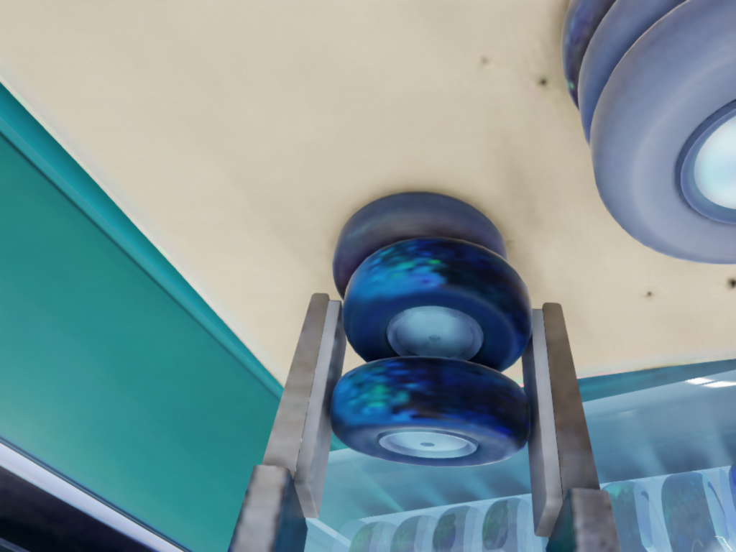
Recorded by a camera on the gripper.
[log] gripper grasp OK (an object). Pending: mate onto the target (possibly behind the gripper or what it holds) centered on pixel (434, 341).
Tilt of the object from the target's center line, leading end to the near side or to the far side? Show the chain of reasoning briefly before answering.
If it were straight, the object would be seen about 57° from end-on
It's seen about 70° from end-on
Its tail end leans 70 - 57 = 13° to the far side, so its leading end points to the near side
Answer: near side
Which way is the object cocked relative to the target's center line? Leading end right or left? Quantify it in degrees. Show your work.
Leading end at [430, 385]
10 mm back along its center line: [428, 428]
If it were straight, that would be at [427, 424]
The difference has a component of 0.9 px right
At about 4.57 px/mm, that's 0.9 / 4.57 = 0.2 mm
Its tail end leans asin(0.2 / 10) = 1° that way, so its leading end points left
Answer: 1° left
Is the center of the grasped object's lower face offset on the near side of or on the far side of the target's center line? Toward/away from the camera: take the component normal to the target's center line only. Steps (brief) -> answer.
Leading end at [430, 385], target at [434, 341]
Gap along the axis ≈ 6.9 mm
Pushed straight on, it lands at [432, 361]
Its miss has a component of 19.5 px to the far side
Scale that way ≈ 2.56 px/mm
Offset = 19.5 / 2.56 = 7.6 mm
Answer: far side
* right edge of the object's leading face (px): [521, 391]
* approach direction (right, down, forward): [0.12, -0.73, 0.67]
